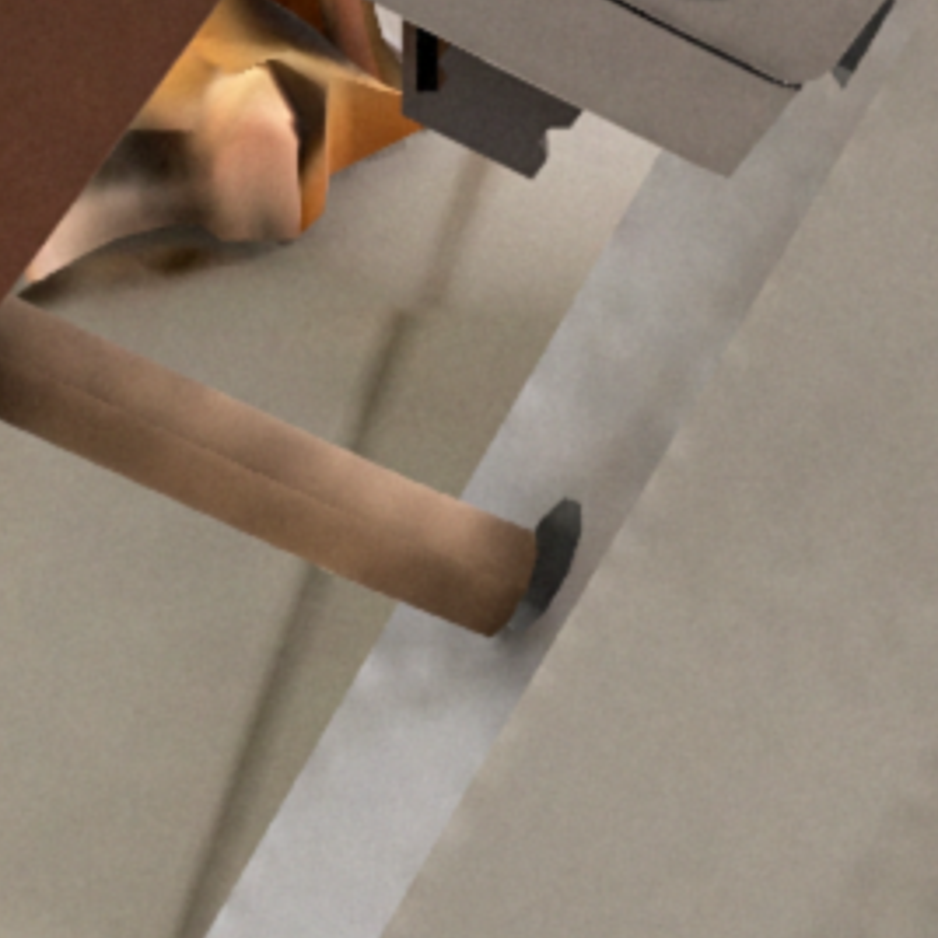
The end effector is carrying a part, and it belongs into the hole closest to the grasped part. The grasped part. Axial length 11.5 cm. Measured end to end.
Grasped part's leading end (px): (509, 584)
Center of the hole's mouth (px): (544, 563)
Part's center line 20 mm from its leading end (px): (226, 460)
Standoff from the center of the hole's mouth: 1.0 mm
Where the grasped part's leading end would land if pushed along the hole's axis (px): (522, 590)
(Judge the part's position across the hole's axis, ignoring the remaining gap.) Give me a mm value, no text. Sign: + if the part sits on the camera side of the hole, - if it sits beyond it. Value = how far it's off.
-1.5
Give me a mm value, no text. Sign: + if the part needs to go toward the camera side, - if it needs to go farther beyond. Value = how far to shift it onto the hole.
1.5
